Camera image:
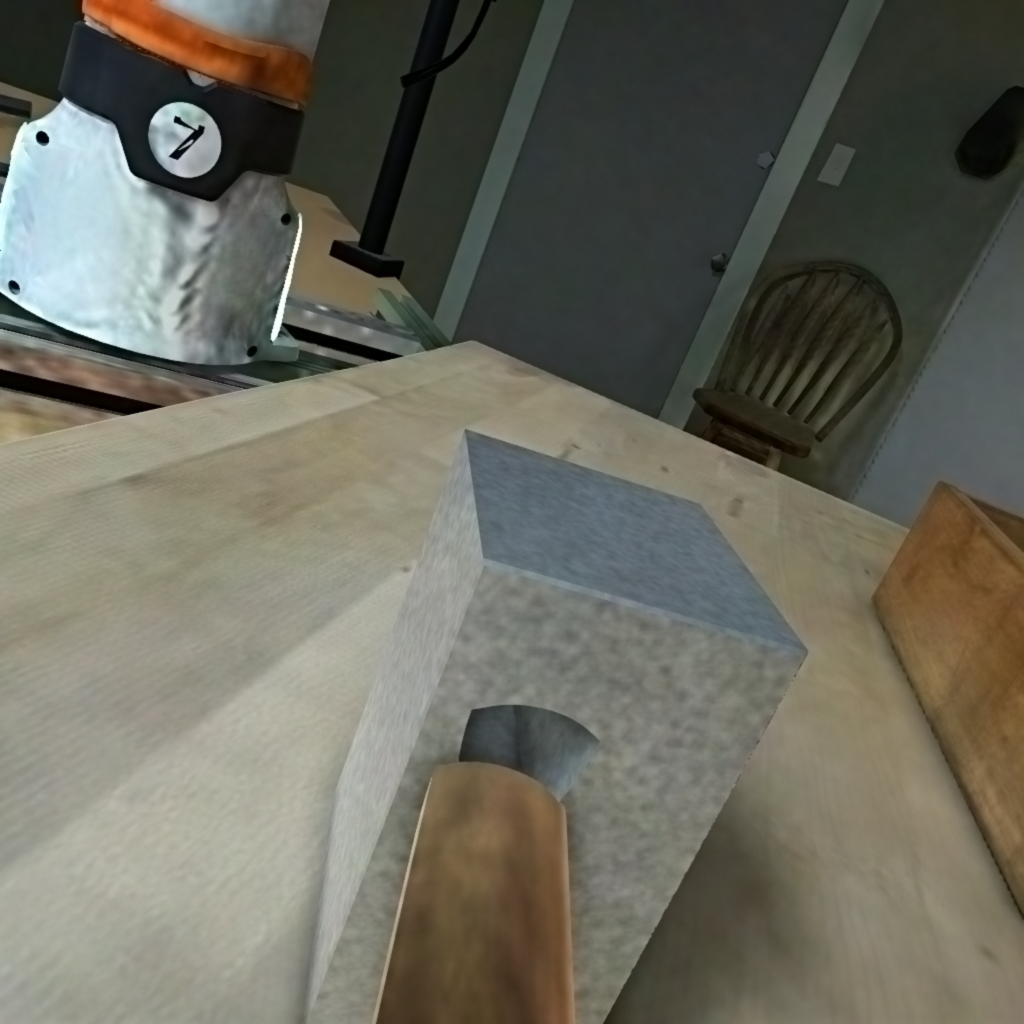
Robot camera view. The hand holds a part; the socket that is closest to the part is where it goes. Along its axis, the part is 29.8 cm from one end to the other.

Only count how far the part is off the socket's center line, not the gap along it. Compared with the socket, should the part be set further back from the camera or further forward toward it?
Further back

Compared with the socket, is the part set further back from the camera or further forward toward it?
Further forward

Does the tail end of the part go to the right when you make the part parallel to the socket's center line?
Yes

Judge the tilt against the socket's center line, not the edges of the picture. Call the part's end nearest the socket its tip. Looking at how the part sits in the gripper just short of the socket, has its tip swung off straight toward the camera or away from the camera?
Its tip has swung 2° away from the camera.

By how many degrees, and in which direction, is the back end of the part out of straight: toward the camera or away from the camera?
2°, toward the camera
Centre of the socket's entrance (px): (520, 763)
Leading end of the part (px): (483, 820)
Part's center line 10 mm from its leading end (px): (474, 903)
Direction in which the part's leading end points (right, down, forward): [0.05, -0.37, 0.93]
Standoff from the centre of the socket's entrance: 12 mm
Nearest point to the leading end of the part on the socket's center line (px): (532, 844)
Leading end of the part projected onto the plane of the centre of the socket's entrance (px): (476, 740)
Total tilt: 8°
